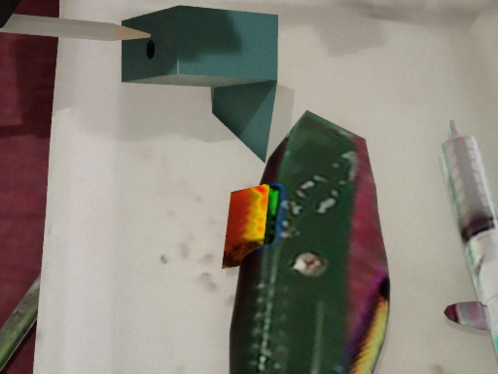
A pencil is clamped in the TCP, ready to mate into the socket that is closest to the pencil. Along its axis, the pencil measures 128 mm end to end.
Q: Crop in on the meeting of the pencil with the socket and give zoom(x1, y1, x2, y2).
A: zoom(70, 0, 180, 110)
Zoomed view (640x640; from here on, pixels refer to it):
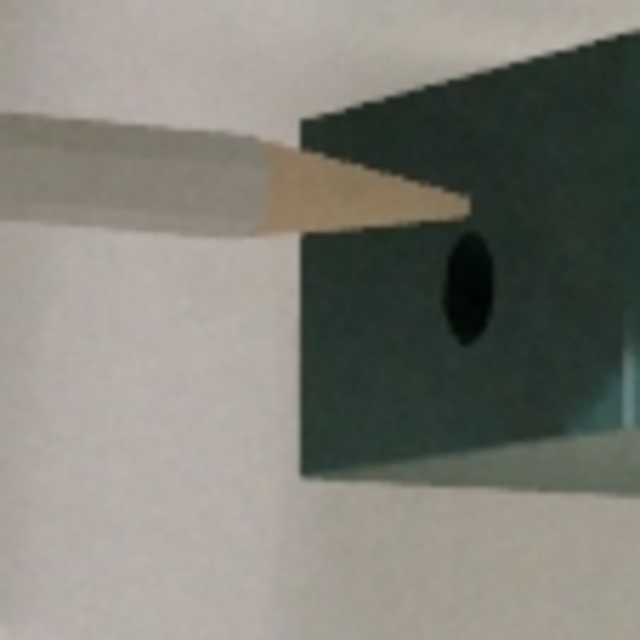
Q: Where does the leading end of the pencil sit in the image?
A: (465, 207)
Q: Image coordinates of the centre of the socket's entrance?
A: (468, 288)
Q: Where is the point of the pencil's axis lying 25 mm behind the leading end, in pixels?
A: (73, 172)
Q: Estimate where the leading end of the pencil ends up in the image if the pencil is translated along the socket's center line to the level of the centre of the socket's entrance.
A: (503, 210)
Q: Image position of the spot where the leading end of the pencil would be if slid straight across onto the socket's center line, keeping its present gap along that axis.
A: (431, 285)
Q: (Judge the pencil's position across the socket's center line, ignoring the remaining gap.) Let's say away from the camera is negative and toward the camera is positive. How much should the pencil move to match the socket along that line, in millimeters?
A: -4.0 mm
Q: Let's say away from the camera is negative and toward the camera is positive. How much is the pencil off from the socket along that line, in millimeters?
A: +4.0 mm
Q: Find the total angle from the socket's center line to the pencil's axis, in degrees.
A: 0.7°
